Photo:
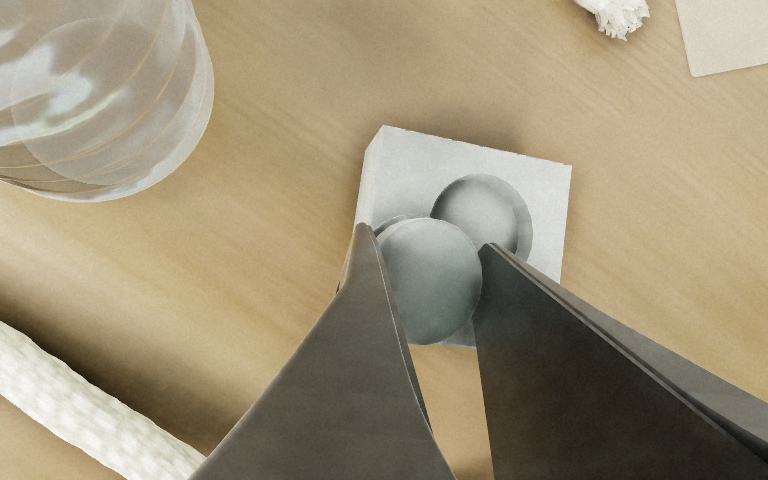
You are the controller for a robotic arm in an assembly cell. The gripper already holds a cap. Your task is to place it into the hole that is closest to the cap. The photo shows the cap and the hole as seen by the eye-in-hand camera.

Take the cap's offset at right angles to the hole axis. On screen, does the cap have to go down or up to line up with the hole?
Up
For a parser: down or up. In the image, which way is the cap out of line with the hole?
down
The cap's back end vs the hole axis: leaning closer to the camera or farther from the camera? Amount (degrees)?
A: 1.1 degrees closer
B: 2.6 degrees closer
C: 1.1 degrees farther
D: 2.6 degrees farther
D
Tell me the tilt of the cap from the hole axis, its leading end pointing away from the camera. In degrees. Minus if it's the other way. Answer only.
-2.6
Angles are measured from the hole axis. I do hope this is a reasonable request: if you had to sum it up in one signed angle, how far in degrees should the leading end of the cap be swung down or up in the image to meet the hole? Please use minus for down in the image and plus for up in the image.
-7.9°
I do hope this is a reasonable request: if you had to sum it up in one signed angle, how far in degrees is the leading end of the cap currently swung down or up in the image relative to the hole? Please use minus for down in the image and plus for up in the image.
+7.9°
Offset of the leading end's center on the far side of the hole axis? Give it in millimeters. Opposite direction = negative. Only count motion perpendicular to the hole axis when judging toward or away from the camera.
-22.4
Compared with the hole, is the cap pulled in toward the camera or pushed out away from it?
Pulled in
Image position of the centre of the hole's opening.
(481, 231)
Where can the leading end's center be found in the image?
(409, 275)
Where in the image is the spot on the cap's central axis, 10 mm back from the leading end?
(423, 281)
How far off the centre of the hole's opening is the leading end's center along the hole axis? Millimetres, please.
2.6 mm
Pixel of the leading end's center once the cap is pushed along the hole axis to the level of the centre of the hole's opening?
(406, 275)
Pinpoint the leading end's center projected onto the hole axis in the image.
(485, 230)
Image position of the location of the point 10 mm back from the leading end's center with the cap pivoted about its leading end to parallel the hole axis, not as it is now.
(420, 275)
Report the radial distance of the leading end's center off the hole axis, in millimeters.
24.1 mm
